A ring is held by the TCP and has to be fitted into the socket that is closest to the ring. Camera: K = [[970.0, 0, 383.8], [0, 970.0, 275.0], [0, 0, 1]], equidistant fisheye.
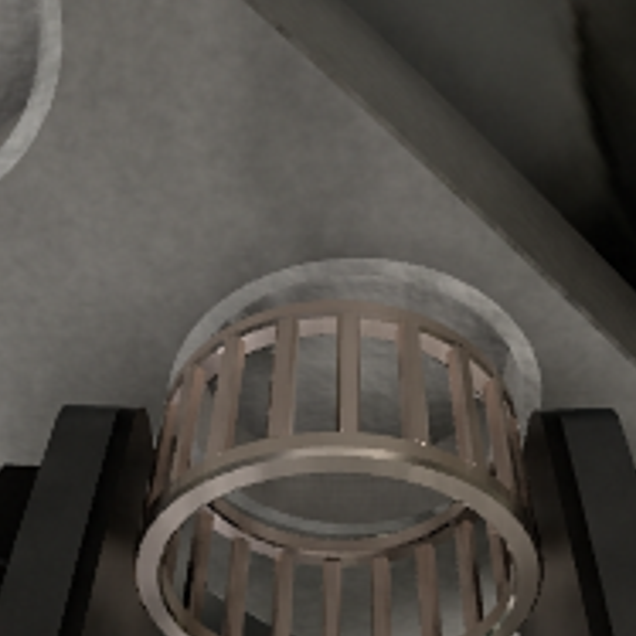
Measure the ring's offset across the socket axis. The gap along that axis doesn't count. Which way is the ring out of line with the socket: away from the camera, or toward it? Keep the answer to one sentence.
It is out of line toward the camera.
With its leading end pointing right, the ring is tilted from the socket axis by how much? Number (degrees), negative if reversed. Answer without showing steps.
1.0
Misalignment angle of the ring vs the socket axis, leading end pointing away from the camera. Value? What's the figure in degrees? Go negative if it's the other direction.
0.0
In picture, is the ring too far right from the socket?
No
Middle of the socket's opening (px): (355, 414)
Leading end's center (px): (339, 440)
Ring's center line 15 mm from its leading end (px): (338, 566)
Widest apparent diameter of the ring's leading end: 354 px
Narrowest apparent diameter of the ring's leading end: 253 px
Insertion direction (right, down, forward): [-0.04, -0.57, 0.82]
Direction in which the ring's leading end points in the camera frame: [-0.03, -0.57, 0.82]
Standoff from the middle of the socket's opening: 14.9 mm
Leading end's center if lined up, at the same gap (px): (358, 513)
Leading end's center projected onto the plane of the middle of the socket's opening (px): (338, 342)
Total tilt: 1.0 deg
